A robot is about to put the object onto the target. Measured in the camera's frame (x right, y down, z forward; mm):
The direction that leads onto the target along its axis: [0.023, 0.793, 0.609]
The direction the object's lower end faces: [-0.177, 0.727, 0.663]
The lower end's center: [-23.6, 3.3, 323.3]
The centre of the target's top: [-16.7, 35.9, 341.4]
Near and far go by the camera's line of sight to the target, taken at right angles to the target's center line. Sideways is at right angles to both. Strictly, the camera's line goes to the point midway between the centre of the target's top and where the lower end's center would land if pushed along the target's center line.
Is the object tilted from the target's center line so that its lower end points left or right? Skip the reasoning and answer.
left
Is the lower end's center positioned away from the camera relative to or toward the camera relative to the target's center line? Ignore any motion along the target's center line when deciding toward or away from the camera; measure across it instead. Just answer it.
away
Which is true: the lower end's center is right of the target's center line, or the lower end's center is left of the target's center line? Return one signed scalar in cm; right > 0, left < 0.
-0.6
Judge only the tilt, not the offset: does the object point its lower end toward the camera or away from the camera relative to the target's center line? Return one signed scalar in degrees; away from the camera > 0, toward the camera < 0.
6
